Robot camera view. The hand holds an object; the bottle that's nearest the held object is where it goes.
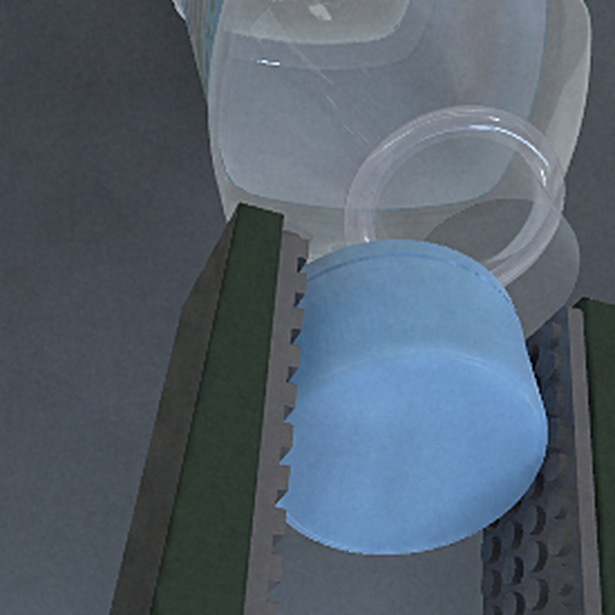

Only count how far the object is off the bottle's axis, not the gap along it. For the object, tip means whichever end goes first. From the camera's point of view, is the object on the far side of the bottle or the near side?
The near side
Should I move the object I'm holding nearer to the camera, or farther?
I should move it farther.
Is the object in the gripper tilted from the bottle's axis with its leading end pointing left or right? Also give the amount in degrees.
Right, 7 degrees
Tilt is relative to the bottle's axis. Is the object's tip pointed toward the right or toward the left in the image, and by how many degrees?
Toward the right, 7°
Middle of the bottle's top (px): (457, 213)
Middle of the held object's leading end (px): (386, 347)
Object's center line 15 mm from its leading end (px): (402, 437)
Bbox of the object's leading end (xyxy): [249, 237, 517, 444]
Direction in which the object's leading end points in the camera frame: [-0.17, -0.61, 0.77]
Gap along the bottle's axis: 33.7 mm
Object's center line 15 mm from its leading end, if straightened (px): (419, 432)
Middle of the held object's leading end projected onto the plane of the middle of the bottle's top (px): (330, 202)
